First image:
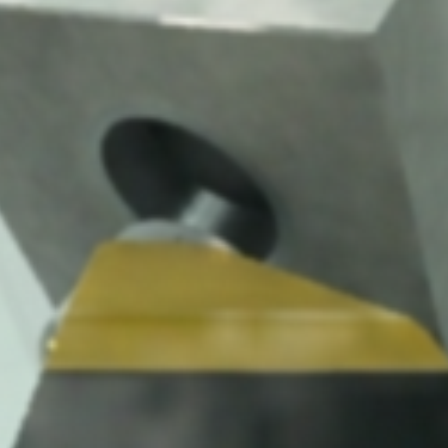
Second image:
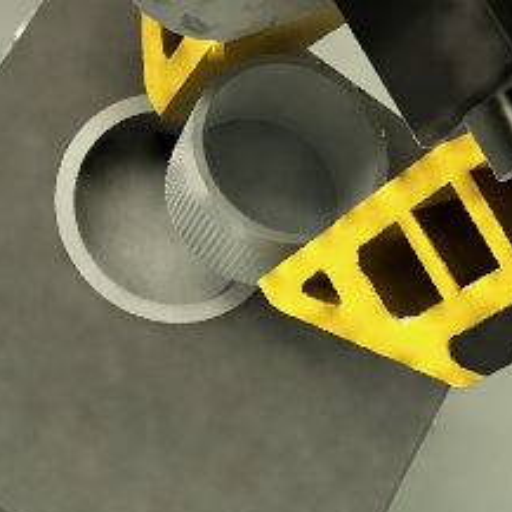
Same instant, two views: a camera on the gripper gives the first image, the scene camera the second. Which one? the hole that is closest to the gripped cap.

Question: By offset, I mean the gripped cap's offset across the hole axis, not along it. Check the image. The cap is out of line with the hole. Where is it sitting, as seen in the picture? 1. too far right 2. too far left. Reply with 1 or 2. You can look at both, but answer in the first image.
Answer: 1
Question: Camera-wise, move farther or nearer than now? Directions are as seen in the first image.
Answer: Nearer
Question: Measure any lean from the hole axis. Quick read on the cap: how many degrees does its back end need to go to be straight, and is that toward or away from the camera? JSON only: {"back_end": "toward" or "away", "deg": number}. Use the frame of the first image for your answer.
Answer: {"back_end": "away", "deg": 8}
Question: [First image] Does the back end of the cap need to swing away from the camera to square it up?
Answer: Yes
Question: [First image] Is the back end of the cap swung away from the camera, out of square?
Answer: No
